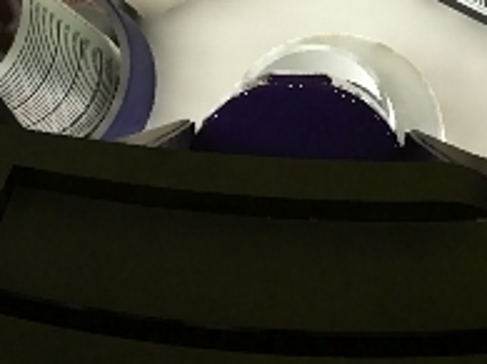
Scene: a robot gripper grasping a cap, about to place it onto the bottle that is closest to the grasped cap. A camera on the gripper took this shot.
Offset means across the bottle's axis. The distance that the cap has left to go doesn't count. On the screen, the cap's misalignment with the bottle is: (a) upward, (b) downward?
(b) downward

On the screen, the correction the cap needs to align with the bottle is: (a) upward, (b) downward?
(a) upward

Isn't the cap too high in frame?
No

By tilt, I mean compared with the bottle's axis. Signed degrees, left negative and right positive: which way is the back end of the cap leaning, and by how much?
+10.1°

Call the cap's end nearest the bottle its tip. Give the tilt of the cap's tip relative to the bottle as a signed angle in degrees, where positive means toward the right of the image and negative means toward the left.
-10.1°

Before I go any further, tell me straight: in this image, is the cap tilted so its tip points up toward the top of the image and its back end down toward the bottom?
Yes

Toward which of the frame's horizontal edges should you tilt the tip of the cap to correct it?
Toward the bottom edge
